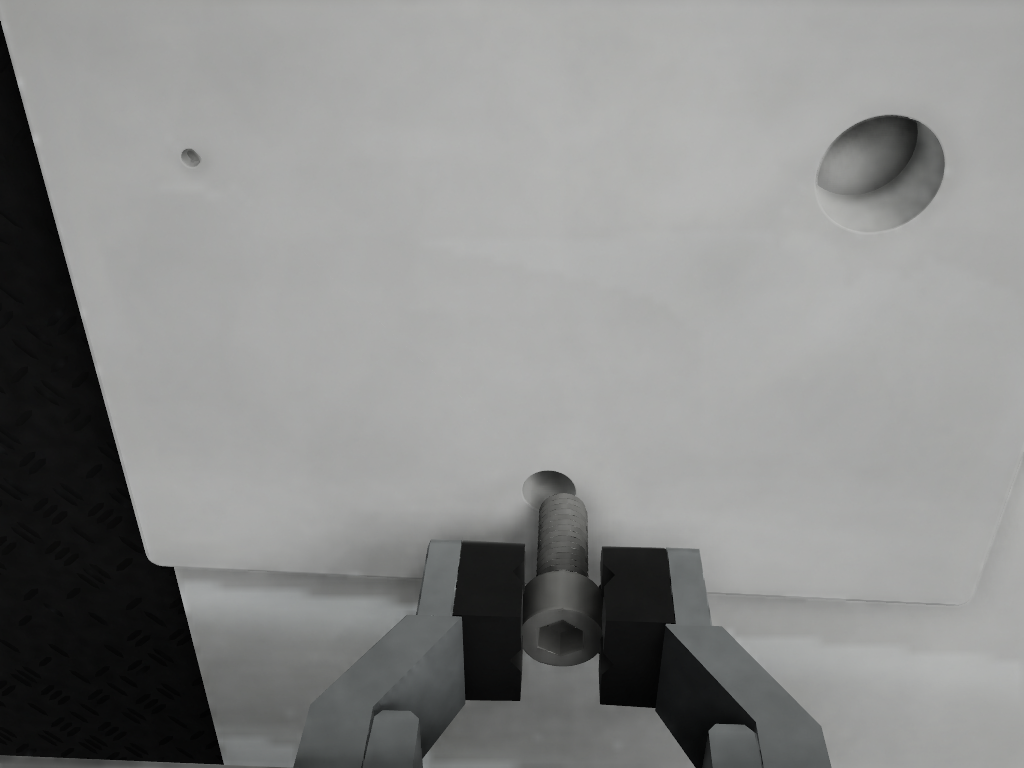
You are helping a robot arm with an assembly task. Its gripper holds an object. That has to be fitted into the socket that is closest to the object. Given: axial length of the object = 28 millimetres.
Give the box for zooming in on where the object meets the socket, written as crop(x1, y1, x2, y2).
crop(450, 440, 670, 660)
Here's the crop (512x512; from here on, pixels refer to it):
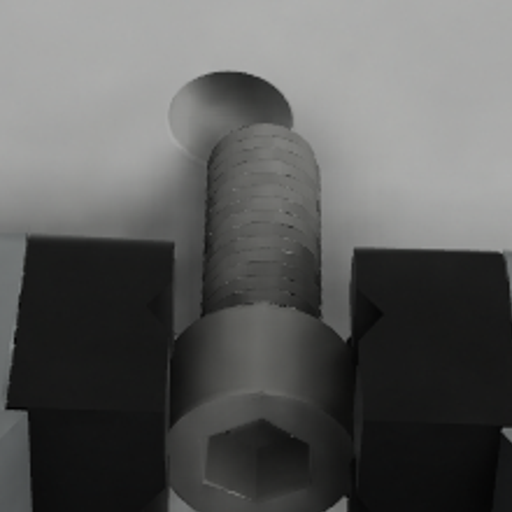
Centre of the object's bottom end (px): (263, 166)
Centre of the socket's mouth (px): (230, 121)
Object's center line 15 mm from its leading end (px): (261, 313)
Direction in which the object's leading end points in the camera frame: [0.05, -0.57, 0.82]
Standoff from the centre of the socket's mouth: 0.14 cm
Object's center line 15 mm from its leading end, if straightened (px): (258, 310)
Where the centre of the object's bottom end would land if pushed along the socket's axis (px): (264, 154)

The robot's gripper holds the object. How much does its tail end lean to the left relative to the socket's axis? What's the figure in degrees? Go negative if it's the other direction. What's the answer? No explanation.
-1

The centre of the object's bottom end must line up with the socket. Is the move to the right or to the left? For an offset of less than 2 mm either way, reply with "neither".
Left

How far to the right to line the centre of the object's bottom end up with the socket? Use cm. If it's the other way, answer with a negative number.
-0.27

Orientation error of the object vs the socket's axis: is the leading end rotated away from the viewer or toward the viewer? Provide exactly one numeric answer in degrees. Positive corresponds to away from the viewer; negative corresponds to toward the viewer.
-1

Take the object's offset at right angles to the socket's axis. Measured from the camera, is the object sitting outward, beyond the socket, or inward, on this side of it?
Outward

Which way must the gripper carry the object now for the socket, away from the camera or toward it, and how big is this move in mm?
Toward the camera, 3.0 mm.
